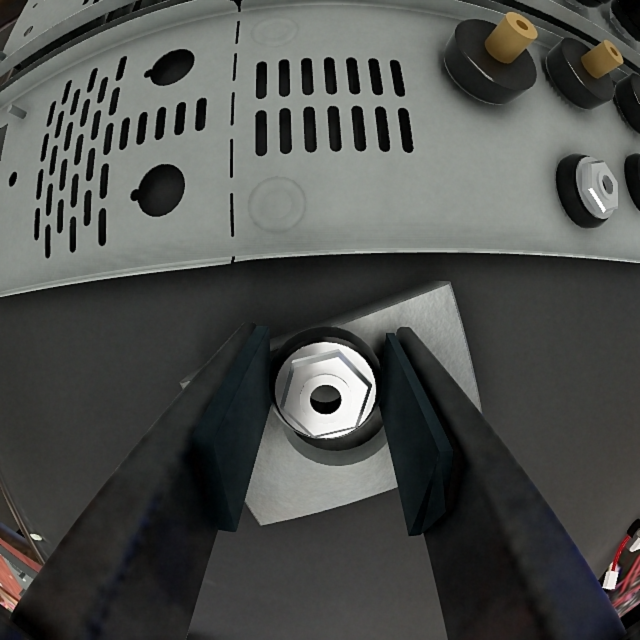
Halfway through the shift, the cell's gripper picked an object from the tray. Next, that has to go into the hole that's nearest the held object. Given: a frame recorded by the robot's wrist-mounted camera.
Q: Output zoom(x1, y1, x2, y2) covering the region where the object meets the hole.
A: zoom(140, 170, 500, 530)
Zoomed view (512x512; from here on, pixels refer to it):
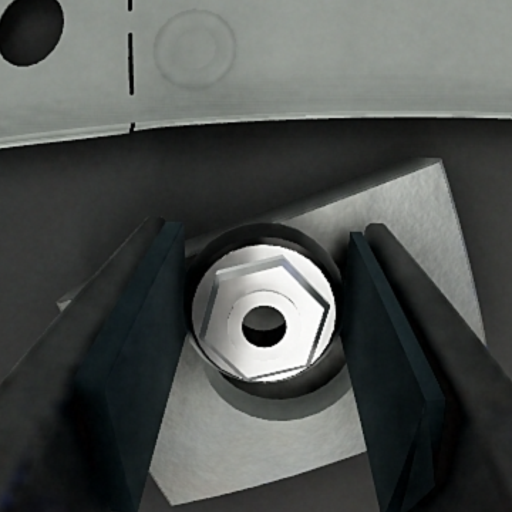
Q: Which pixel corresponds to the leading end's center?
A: (263, 301)
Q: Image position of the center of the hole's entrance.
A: (284, 352)
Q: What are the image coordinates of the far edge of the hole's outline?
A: (294, 420)
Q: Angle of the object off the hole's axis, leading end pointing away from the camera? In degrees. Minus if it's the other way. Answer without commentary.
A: 3.9
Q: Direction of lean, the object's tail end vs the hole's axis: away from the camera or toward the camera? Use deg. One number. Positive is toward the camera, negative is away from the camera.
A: 3.9
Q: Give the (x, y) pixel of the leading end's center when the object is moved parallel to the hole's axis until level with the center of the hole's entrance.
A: (262, 297)
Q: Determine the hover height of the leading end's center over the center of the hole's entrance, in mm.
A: 2.0
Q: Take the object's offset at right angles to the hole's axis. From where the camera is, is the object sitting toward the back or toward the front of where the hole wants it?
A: front
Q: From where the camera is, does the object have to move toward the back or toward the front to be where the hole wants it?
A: back
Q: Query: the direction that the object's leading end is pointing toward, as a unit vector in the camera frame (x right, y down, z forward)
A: [0.00, -0.07, 1.00]
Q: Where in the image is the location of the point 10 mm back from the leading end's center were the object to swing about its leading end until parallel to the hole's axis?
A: (265, 320)
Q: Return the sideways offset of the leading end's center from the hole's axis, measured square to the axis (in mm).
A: 12.4
